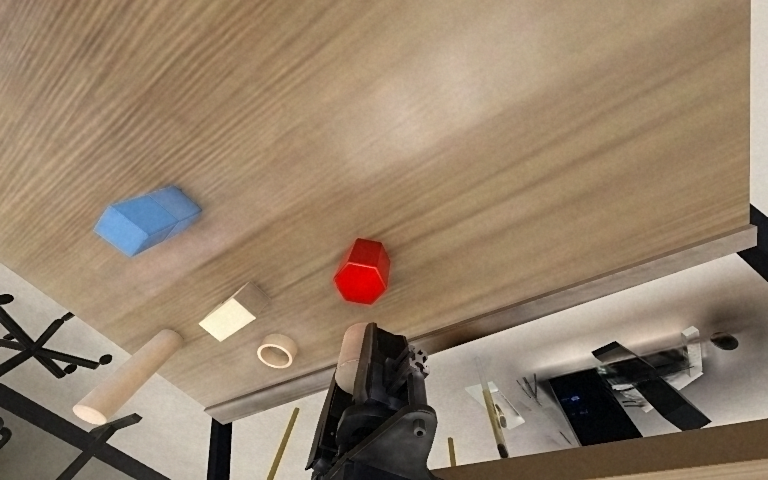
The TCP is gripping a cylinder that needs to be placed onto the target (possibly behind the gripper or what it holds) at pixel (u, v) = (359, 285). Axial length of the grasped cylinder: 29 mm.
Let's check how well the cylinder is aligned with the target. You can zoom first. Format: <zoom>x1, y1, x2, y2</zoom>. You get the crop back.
<zoom>290, 250, 450, 410</zoom>
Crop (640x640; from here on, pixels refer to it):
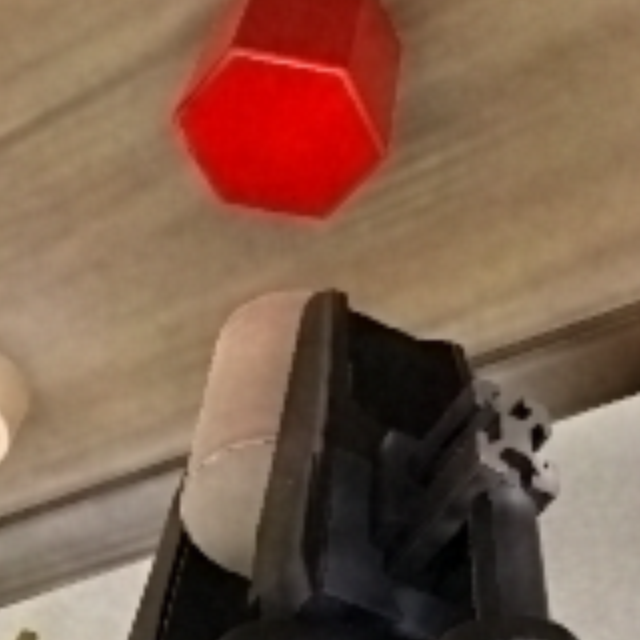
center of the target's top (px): (279, 140)

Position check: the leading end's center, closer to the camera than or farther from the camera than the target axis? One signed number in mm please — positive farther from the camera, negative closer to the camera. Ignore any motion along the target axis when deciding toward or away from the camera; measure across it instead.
13.2

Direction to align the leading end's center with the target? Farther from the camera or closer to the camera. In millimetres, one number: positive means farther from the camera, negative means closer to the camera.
-13.2

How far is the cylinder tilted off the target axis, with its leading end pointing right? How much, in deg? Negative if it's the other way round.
-3
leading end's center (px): (303, 355)
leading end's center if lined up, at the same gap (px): (238, 280)

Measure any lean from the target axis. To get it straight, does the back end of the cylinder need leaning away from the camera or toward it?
Away from the camera
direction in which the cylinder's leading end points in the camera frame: [0.03, -0.40, 0.92]
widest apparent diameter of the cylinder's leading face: 174 px
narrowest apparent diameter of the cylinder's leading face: 131 px
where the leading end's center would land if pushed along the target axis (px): (332, 208)
